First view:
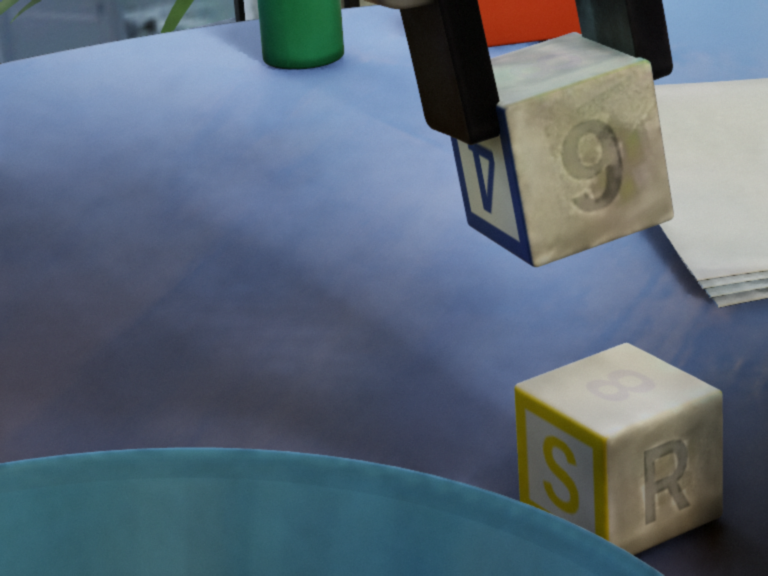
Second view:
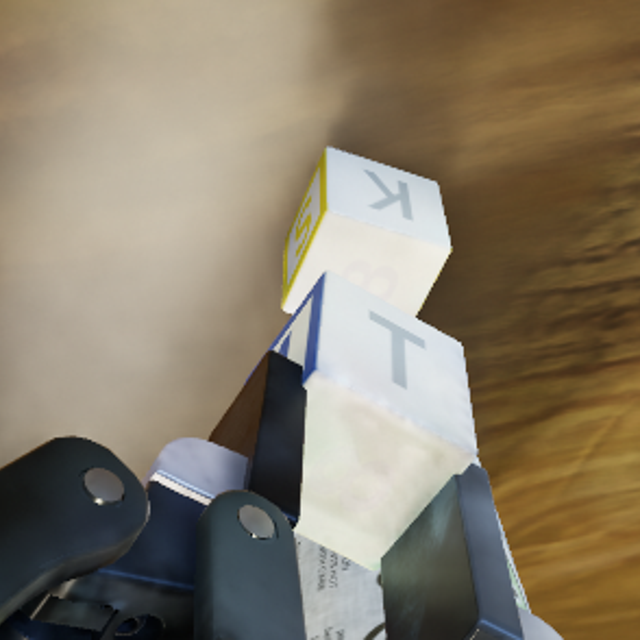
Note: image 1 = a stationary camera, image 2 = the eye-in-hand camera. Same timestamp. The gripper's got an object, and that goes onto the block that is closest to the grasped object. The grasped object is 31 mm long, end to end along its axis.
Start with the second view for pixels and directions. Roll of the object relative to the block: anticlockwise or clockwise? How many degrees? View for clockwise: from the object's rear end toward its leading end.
clockwise, 10.5 deg

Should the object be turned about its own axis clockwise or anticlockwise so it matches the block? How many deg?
anticlockwise, 10.5 deg

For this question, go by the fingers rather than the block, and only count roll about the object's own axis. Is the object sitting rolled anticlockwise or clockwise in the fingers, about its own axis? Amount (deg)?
anticlockwise, 0.4 deg

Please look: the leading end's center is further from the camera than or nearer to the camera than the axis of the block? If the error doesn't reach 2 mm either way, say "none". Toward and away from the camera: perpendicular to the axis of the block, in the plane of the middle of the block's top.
nearer

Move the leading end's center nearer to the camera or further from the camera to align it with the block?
further

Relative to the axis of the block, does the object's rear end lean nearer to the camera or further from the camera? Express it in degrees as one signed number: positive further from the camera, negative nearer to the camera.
-6.9

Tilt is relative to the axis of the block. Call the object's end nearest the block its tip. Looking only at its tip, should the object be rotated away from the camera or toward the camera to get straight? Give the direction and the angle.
Toward the camera, 6.9°

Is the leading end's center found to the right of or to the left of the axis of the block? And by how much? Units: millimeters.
left, 3.8 mm

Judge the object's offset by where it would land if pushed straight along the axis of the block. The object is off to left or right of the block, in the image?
Left

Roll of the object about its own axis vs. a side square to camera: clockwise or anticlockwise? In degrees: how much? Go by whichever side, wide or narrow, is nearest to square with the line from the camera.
clockwise, 30.8 deg

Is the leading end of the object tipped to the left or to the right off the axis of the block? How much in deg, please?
right, 2.6 deg

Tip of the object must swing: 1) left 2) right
1
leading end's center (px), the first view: (569, 223)
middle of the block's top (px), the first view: (617, 386)
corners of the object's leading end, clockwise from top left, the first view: (465, 227), (601, 180), (678, 219), (534, 270)
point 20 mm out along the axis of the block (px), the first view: (614, 293)
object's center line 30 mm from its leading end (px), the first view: (543, 73)
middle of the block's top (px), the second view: (365, 281)
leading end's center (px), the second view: (352, 362)
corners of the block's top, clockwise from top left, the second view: (326, 208), (454, 248), (401, 348), (279, 312)
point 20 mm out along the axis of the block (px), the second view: (370, 340)
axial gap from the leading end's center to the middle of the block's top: 34.7 mm
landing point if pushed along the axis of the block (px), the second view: (346, 255)
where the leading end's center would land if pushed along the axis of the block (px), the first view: (574, 387)
